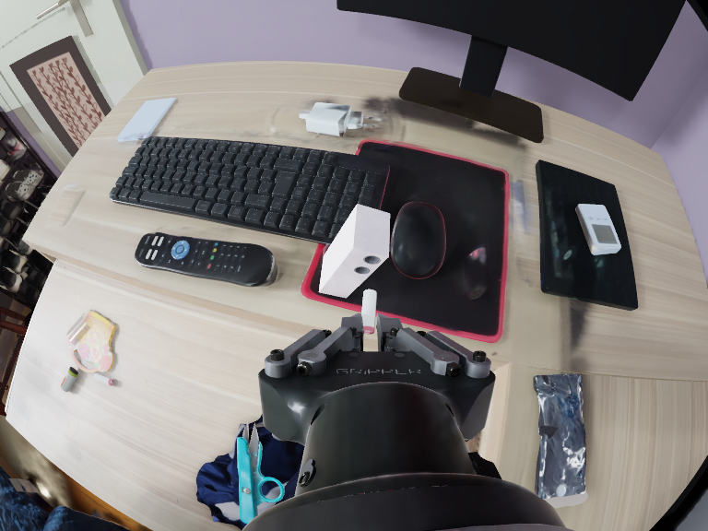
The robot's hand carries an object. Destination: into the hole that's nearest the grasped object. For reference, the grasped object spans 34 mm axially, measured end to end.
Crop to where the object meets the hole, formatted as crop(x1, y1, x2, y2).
crop(310, 240, 420, 350)
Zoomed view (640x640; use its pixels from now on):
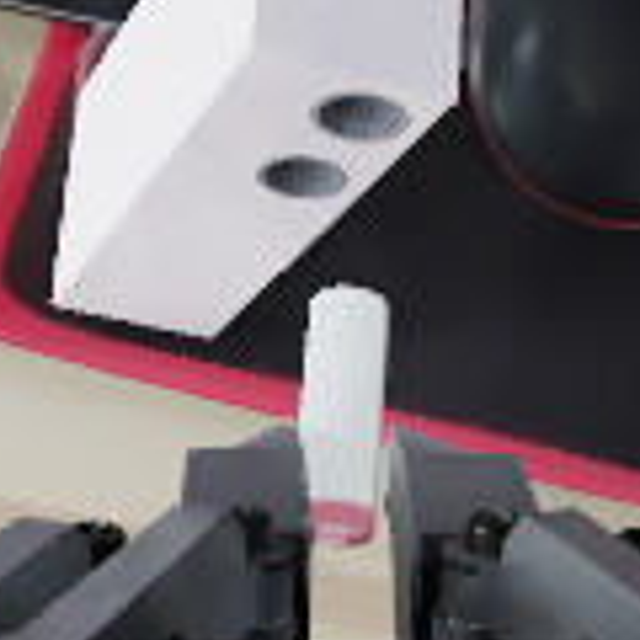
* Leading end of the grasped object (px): (349, 297)
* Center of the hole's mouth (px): (359, 117)
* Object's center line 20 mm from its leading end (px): (339, 440)
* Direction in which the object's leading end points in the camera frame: [0.09, -0.83, 0.55]
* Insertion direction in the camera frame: [0.08, -0.89, 0.45]
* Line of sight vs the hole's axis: 62°
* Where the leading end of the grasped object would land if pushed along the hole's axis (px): (360, 118)
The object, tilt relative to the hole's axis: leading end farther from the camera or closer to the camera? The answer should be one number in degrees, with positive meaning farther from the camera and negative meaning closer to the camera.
7
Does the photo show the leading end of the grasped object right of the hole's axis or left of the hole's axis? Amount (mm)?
0 mm
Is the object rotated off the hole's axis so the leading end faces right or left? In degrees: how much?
0°
